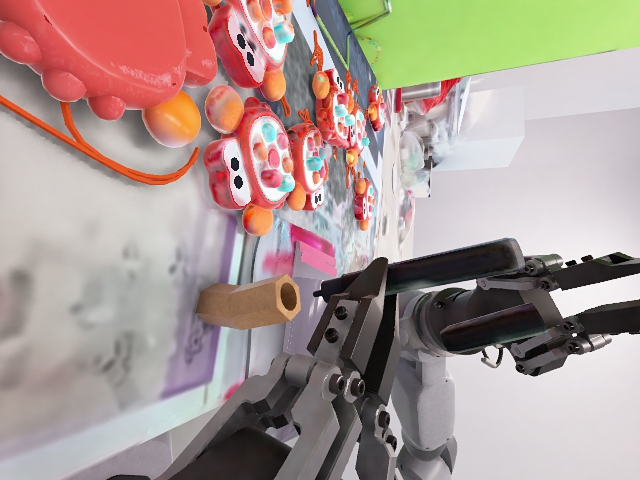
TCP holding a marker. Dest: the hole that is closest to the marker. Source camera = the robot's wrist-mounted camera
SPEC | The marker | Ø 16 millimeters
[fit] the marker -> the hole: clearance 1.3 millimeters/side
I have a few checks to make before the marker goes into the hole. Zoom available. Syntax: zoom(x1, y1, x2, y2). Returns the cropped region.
zoom(190, 180, 410, 400)
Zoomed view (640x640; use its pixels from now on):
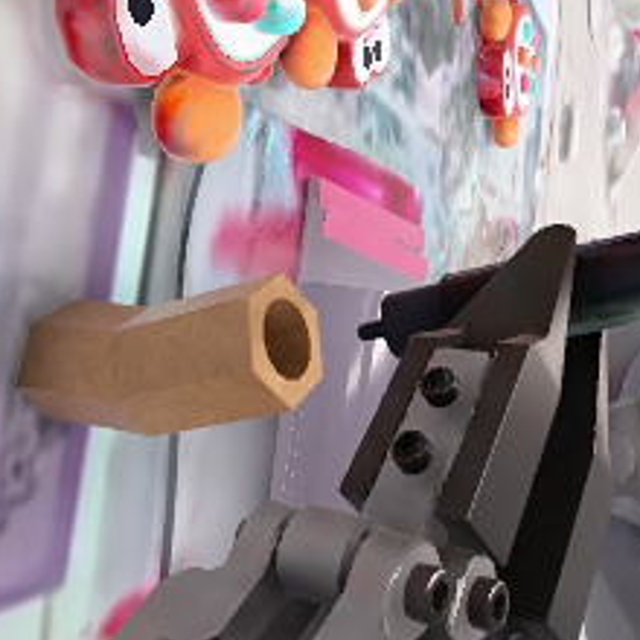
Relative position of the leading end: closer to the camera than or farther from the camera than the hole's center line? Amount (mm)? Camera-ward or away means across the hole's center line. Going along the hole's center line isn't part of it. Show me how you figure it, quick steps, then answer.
Leading end at (357, 333), hole at (287, 338)
Gap along the axis ≈ 23.4 mm
Pushed straight in, it lands at (262, 355)
Its miss has a component of 28.1 px closer to the camera
Scale that way ≈ 2.64 px/mm
Offset = 28.1 / 2.64 = 10.6 mm
Final answer: 10.6 mm closer
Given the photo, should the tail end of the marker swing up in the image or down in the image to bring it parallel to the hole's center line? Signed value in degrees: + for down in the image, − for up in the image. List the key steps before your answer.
Leading end at (357, 333)
50 mm back along its center line: (607, 283)
If it were straight, that would be at (606, 278)
The difference has a component of 5.3 px down in the image
At about 5.89 px/mm, that's 5.3 / 5.89 = 0.9 mm
Its tail end leans asin(0.9 / 50) = 1° that way, so its leading end points up in the image
Final answer: -1
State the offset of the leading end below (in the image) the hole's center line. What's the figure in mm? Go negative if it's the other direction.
2.3
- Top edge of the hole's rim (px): (279, 297)
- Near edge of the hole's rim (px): (263, 343)
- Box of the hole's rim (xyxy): [262, 298, 310, 380]
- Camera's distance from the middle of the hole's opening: 18.3 cm
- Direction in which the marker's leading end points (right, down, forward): [-0.87, 0.26, 0.41]
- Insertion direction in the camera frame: [-0.87, 0.27, 0.41]
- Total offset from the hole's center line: 10.9 mm
